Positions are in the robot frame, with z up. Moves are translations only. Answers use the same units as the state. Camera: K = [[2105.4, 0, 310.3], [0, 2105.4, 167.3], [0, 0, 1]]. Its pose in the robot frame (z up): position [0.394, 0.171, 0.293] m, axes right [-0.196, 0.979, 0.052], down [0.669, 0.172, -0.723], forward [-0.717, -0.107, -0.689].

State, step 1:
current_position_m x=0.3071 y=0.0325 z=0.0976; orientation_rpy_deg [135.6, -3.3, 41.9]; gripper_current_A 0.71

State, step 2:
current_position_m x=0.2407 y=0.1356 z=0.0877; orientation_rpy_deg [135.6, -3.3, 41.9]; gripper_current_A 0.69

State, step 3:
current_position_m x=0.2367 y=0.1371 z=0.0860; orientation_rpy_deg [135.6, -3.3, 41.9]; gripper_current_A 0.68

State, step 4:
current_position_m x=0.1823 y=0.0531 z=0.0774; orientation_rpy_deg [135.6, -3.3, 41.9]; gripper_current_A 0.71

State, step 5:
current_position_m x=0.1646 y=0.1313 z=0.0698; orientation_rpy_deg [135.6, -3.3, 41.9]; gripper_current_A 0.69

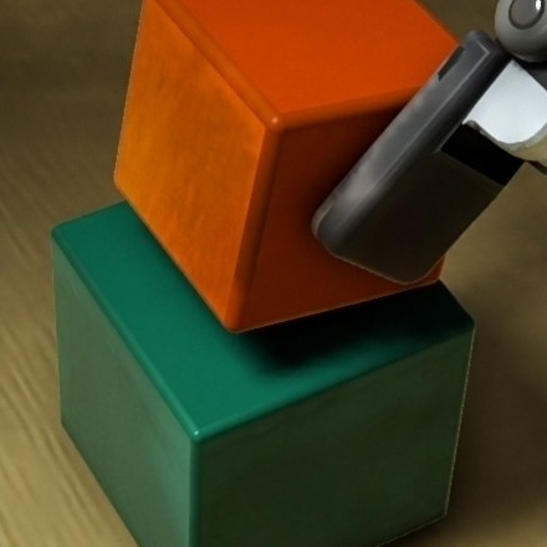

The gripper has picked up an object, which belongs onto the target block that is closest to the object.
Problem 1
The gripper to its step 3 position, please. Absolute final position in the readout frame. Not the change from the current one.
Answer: x=0.2367 y=0.1371 z=0.0860

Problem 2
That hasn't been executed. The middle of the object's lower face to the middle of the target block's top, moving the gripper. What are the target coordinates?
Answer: x=0.1669 y=0.1297 z=0.0634
